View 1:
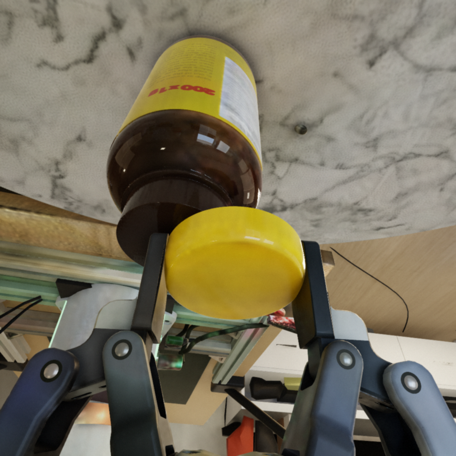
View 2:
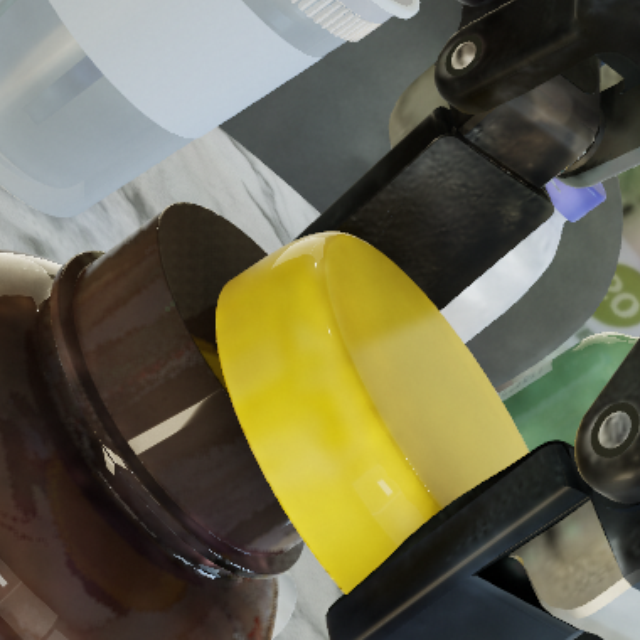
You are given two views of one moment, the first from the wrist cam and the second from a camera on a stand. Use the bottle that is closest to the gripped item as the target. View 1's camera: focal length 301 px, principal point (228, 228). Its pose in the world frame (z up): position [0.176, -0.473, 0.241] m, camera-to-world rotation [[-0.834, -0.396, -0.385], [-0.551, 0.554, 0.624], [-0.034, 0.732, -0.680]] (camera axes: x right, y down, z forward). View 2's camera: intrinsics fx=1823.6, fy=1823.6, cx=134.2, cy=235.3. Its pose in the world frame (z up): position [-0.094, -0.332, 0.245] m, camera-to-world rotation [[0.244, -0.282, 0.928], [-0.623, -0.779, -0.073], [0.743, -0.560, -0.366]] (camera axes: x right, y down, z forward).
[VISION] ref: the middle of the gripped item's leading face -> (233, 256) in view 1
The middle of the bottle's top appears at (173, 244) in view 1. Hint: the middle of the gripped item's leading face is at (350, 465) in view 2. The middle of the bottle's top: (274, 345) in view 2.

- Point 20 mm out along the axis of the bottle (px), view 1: (165, 283)
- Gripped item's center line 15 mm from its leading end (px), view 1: (233, 287)
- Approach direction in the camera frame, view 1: [0.03, -0.73, 0.68]
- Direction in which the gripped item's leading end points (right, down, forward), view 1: [0.02, -0.71, 0.71]
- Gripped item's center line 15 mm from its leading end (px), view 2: (448, 407)
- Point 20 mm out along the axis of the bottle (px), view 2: (388, 266)
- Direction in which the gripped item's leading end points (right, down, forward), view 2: [-0.77, 0.53, 0.36]
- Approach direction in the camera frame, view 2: [-0.74, 0.56, 0.37]
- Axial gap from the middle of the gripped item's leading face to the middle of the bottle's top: 5.9 mm
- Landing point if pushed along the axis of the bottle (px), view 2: (314, 489)
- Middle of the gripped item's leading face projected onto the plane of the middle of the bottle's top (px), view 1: (234, 245)
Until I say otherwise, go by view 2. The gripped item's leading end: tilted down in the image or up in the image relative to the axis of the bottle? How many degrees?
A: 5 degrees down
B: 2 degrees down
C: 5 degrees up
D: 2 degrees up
D
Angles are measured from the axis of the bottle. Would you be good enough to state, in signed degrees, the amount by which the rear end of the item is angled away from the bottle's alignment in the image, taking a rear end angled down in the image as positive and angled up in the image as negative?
+2°
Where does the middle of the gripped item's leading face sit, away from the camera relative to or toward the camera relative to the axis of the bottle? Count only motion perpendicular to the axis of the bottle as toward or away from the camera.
Toward
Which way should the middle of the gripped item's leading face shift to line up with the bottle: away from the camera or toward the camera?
Away
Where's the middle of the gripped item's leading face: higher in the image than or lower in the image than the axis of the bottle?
Lower
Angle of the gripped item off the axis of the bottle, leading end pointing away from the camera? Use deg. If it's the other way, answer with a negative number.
-1
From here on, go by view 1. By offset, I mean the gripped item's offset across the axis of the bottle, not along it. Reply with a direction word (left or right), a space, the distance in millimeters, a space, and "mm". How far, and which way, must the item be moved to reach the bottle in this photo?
left 25.9 mm
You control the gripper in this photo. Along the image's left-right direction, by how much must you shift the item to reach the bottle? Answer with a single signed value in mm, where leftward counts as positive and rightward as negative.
+25.9 mm
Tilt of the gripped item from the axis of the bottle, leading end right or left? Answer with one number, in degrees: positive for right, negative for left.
-1
